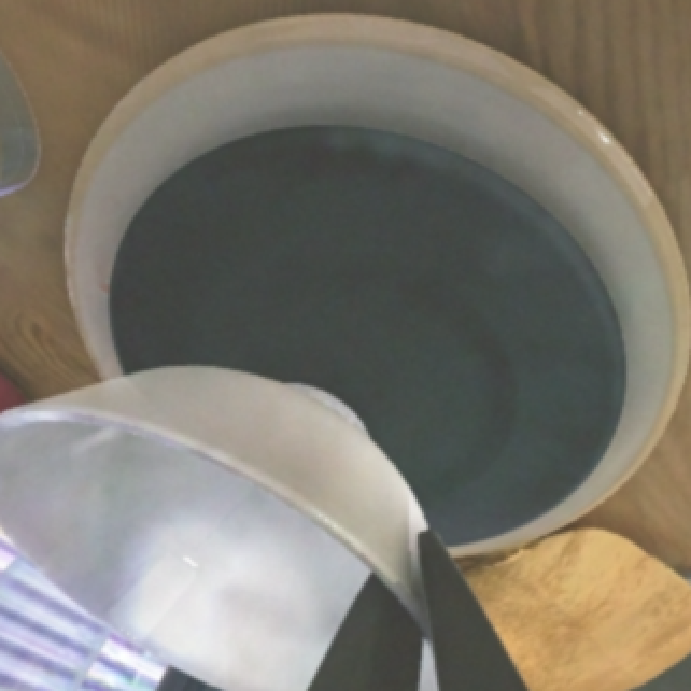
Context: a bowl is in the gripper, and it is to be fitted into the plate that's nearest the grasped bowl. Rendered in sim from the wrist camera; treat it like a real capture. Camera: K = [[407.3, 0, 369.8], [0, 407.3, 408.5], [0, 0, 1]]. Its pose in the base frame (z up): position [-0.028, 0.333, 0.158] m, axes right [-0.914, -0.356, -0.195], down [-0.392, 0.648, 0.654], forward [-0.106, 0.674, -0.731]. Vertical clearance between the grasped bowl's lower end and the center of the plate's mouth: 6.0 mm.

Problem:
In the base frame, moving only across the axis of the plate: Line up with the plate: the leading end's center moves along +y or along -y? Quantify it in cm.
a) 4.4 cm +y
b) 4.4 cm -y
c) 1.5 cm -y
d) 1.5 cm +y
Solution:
c
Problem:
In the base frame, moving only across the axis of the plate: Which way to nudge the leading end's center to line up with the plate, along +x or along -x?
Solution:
-x
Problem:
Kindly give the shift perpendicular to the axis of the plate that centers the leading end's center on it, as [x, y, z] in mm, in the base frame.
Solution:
[-15.4, -15.3, 0.0]
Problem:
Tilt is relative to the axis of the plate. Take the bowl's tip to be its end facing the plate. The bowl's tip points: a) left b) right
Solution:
b
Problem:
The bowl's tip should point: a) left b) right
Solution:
a
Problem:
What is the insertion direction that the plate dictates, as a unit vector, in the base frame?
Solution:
[0.00, 0.00, -1.00]
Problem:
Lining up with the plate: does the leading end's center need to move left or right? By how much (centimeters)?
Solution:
right, 1.6 cm
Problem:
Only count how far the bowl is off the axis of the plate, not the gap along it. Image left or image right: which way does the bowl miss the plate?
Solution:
Image left
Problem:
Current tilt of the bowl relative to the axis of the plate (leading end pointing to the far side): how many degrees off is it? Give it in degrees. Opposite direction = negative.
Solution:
3
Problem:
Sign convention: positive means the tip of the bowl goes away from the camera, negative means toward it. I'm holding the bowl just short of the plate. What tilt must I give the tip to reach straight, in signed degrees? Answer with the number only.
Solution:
-3
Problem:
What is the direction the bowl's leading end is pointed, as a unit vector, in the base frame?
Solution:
[-0.12, 0.04, -0.99]
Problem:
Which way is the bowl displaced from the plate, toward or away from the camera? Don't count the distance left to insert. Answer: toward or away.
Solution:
away
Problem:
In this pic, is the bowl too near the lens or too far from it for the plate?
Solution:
Too far
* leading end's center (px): [308, 439]
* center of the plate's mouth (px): [352, 423]
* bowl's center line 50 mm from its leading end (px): [254, 524]
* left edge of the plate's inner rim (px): [138, 341]
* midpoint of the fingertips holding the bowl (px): [415, 559]
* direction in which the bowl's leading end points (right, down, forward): [0.29, -0.58, 0.76]
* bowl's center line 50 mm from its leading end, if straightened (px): [268, 533]
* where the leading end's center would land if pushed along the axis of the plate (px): [312, 430]
